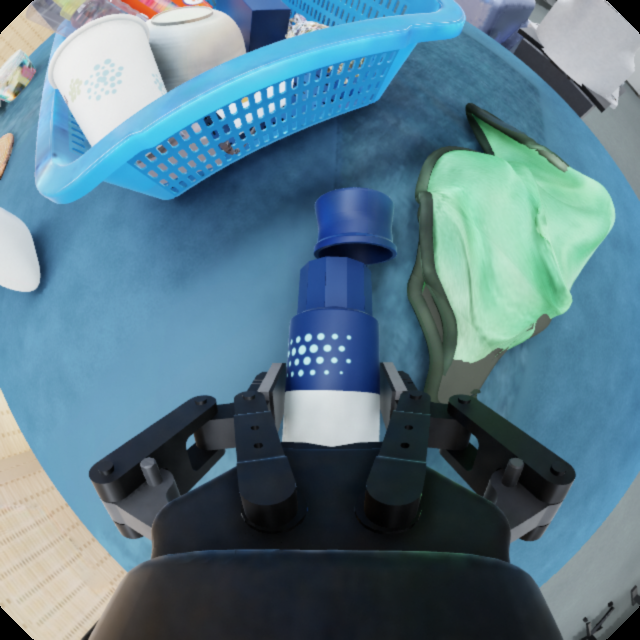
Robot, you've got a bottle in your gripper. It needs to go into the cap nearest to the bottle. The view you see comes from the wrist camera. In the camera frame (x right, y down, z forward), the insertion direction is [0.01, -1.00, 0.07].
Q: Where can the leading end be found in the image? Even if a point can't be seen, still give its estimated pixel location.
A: (335, 274)
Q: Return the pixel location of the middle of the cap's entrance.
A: (355, 255)
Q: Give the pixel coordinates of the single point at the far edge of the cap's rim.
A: (354, 264)
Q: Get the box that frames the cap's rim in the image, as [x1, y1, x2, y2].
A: [317, 243, 392, 264]
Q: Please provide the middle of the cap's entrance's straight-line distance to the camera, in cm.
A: 17.1 cm
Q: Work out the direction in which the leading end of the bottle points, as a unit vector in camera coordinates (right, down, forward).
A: [0.04, -0.94, 0.33]
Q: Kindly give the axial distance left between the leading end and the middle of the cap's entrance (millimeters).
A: 10
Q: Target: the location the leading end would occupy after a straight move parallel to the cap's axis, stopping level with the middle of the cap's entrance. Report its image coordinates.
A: (335, 257)
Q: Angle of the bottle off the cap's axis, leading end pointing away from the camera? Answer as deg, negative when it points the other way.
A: 15
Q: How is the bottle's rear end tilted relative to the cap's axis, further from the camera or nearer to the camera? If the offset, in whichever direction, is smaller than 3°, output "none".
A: nearer
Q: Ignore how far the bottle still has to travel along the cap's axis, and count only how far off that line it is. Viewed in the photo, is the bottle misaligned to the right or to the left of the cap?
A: Left
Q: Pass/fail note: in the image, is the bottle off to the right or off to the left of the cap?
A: Off to the left
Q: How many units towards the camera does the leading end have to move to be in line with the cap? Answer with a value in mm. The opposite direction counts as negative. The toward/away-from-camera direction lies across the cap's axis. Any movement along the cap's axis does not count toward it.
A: 5
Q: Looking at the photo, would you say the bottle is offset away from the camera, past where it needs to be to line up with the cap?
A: Yes
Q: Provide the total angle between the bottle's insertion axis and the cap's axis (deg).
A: 15
